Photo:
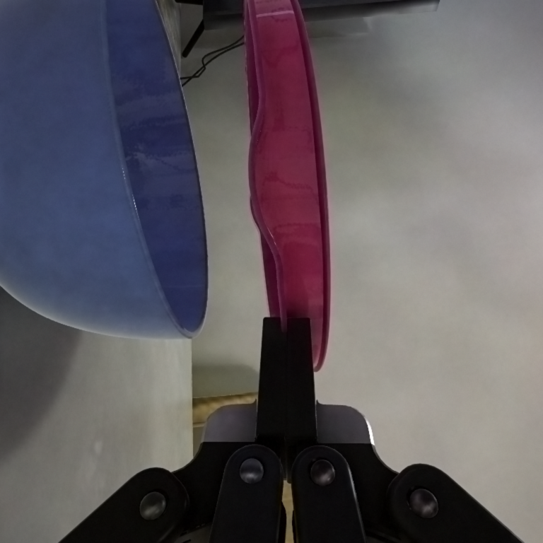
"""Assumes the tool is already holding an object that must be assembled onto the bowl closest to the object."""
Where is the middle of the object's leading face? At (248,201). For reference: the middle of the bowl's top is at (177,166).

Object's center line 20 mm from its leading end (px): (291,197)
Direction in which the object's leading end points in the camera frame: [-0.99, 0.10, -0.04]
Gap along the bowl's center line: 28.8 mm
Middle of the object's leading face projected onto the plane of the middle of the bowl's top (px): (187,208)

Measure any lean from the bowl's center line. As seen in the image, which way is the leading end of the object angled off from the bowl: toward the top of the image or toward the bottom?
top

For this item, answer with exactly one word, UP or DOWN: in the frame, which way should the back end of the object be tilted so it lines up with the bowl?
UP

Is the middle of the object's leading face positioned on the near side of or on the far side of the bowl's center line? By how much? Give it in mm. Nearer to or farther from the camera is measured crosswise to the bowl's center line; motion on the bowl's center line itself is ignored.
Unclear from this view: probably between 6.0 mm to the far side and 17.0 mm to the far side. I'd look again from closer, or from another side.

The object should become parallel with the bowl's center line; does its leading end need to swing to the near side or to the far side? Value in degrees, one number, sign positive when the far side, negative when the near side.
0

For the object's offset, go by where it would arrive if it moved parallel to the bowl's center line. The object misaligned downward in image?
Yes

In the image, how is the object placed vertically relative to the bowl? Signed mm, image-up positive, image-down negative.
-19.1 mm
